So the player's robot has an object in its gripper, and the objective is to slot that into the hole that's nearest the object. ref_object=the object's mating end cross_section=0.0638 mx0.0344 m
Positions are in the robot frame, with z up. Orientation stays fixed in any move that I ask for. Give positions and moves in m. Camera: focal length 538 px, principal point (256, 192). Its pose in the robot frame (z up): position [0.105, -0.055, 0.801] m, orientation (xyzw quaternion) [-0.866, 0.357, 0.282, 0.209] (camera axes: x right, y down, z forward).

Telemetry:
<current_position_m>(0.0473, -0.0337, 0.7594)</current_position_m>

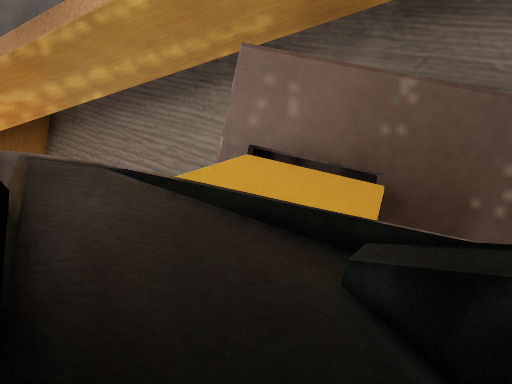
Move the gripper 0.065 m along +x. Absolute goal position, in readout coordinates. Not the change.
(0.1123, -0.0337, 0.7594)
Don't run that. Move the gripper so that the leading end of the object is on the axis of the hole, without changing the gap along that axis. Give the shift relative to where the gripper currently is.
(0.0009, 0.0000, -0.0003)
